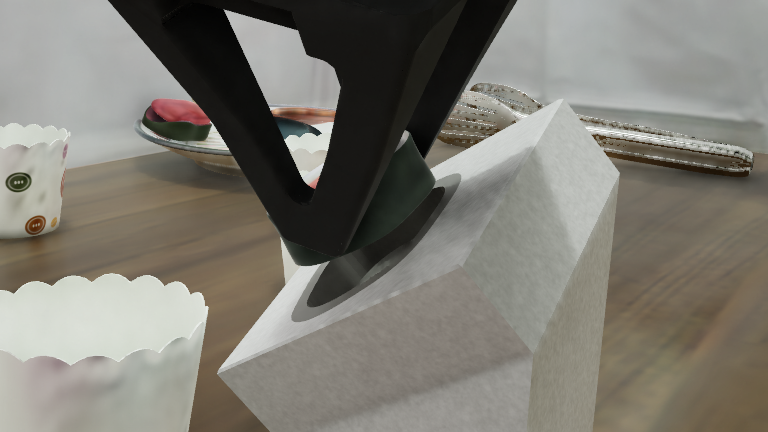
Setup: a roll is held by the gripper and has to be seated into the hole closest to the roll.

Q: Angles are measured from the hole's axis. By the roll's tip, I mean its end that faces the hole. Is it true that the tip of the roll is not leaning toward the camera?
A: Yes
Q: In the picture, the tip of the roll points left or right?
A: left
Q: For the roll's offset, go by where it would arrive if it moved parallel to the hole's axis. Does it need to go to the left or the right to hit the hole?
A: left
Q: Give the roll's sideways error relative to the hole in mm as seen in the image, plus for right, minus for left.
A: +2 mm
